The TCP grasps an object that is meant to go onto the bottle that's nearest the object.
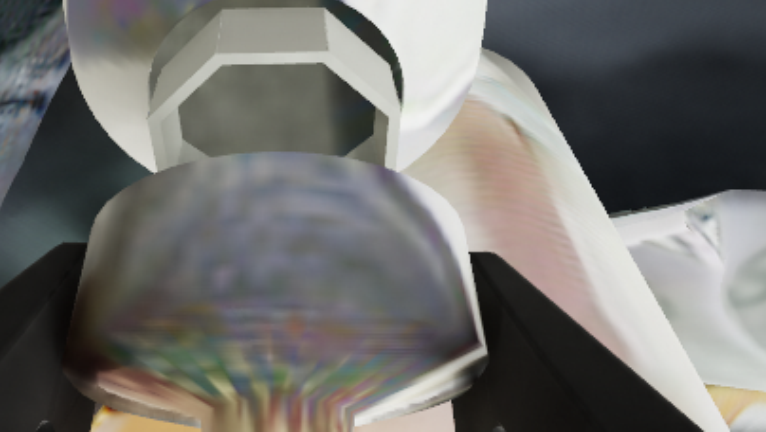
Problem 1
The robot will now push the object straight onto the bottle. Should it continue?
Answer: No. Tilt the object's back end 14.4 degrees towards the camera, pivoting on its leading end. Then guide it straight on.
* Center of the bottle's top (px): (276, 156)
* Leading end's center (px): (279, 248)
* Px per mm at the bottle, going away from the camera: 6.3
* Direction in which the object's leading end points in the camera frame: [-0.02, -0.76, 0.65]
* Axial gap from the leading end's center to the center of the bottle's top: 14 mm
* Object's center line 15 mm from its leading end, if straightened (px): (278, 389)
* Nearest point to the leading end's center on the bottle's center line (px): (274, 248)
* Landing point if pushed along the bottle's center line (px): (280, 156)
